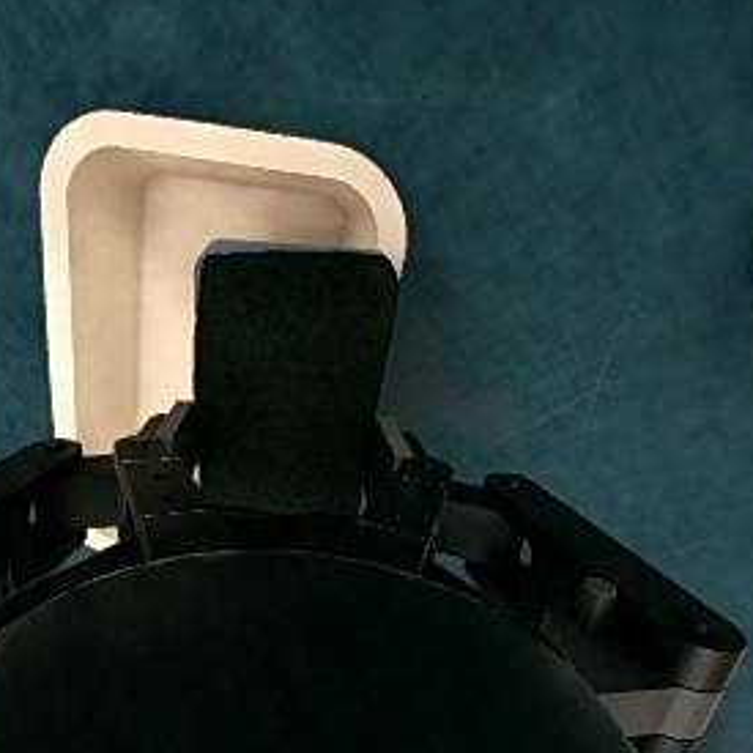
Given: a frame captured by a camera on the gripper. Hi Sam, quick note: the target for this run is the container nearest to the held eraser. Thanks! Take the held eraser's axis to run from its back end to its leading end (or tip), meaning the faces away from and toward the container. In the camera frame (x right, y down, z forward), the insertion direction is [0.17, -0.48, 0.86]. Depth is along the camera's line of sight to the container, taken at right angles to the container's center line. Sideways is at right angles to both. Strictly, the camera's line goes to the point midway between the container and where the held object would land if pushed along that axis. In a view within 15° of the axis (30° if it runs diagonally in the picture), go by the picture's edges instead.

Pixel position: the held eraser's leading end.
(284, 406)
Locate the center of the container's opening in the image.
(201, 396)
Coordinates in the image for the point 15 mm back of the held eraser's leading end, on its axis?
(282, 430)
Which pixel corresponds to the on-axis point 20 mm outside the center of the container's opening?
(185, 420)
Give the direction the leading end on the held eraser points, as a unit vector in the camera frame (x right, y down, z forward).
[0.05, -0.57, 0.82]
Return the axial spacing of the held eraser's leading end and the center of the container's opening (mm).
11.3
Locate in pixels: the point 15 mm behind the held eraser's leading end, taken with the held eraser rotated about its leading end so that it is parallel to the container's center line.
(277, 425)
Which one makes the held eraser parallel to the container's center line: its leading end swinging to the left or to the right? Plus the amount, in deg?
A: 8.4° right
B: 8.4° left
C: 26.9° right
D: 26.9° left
A
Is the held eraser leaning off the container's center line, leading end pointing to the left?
yes
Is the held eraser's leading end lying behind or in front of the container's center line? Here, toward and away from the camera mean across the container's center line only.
in front
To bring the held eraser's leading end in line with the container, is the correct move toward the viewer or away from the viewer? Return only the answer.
away
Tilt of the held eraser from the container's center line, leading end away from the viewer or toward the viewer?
toward
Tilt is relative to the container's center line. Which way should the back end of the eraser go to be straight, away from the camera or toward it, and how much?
Toward the camera, 2.3 degrees.
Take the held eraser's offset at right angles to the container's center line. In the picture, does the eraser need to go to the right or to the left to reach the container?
It needs to go to the left.
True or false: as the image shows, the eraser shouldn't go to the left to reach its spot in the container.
False
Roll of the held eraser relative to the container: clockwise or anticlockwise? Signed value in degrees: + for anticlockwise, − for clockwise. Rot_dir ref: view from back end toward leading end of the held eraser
4.4
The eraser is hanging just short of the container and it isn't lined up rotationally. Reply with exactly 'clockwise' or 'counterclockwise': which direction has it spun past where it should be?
counterclockwise
